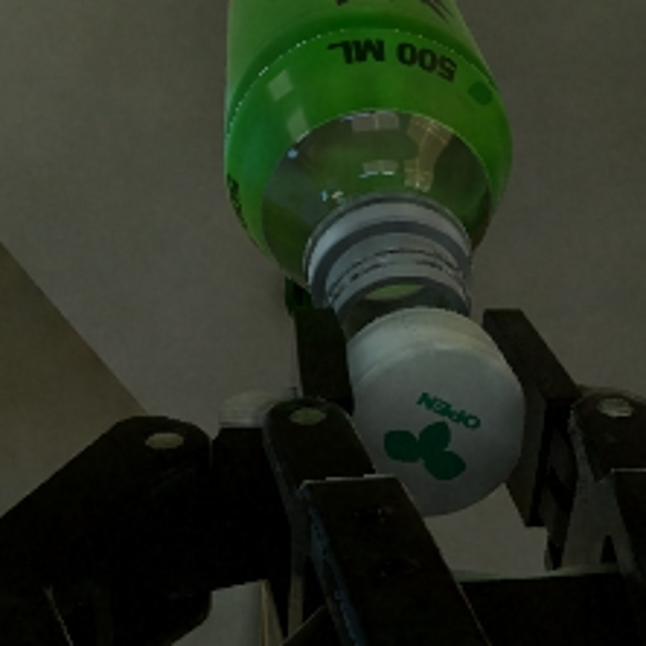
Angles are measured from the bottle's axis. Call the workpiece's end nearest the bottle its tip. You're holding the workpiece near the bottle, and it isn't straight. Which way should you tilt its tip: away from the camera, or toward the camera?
toward

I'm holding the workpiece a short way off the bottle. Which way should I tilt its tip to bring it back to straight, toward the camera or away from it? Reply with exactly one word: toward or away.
toward

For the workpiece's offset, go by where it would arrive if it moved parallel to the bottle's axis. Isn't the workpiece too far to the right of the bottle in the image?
Yes

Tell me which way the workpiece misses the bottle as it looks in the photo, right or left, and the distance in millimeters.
Right, 1.0 millimeters

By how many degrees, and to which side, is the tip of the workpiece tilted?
5.3° to the left
